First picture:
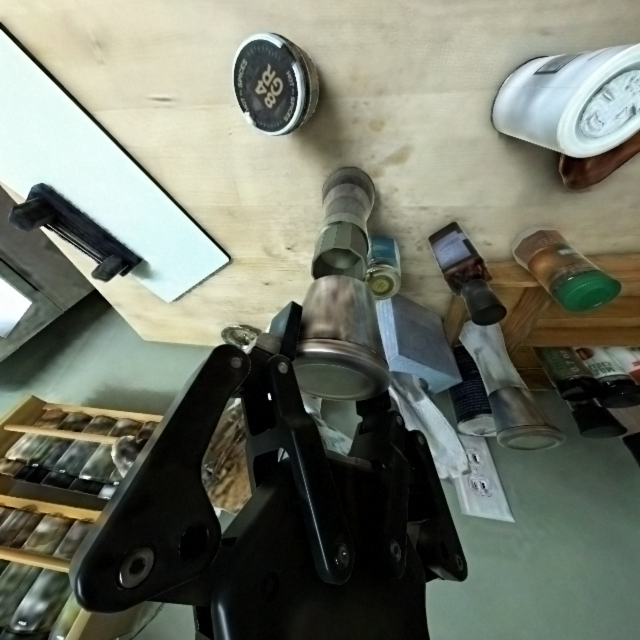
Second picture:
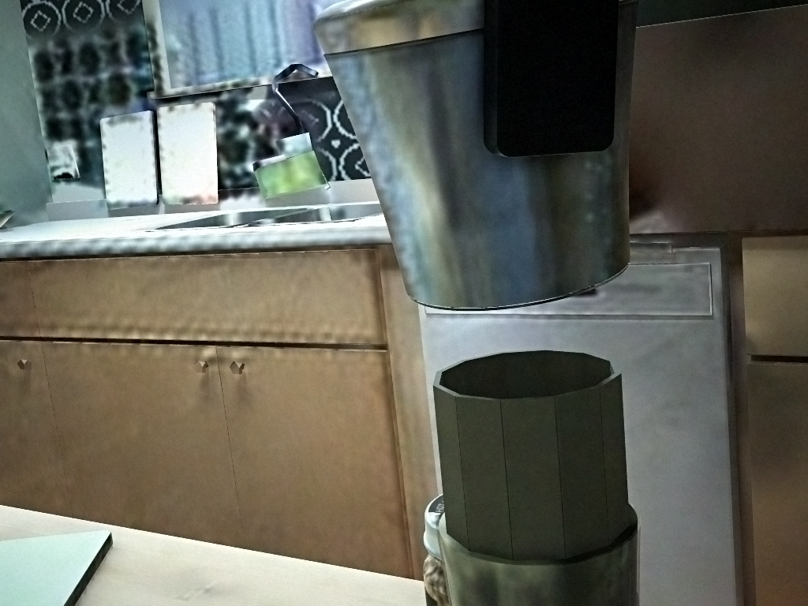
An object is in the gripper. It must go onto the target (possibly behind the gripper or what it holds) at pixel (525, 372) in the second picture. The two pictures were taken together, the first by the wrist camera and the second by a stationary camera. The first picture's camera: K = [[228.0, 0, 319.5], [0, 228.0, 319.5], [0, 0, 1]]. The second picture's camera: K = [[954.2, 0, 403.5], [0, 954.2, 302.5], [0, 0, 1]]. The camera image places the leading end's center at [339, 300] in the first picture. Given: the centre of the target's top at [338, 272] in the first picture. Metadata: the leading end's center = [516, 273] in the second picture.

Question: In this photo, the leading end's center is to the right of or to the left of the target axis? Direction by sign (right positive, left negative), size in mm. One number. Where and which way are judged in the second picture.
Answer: -0.5
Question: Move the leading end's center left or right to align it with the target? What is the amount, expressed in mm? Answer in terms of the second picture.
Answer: Right, 0.5 mm
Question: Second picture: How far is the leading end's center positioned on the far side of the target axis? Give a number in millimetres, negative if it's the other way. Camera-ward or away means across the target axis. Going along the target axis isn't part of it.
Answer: -7.6
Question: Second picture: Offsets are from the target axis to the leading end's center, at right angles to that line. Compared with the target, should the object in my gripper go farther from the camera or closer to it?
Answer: It should go farther from the camera.
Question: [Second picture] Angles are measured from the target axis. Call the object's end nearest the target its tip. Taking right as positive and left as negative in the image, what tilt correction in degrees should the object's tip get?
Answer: -4°
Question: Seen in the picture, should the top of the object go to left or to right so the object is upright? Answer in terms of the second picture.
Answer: right
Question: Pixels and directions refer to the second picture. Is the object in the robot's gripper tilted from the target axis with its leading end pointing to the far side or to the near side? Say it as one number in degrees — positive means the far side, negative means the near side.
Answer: 6
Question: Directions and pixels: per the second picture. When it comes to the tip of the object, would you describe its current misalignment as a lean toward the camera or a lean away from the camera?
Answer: Away
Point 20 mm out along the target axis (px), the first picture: [336, 288]
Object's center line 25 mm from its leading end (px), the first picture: [336, 329]
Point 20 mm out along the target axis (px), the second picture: [519, 286]
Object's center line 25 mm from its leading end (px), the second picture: [499, 159]
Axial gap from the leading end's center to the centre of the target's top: 24.3 mm
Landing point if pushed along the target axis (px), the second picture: [524, 381]
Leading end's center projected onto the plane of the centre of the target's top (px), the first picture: [341, 280]
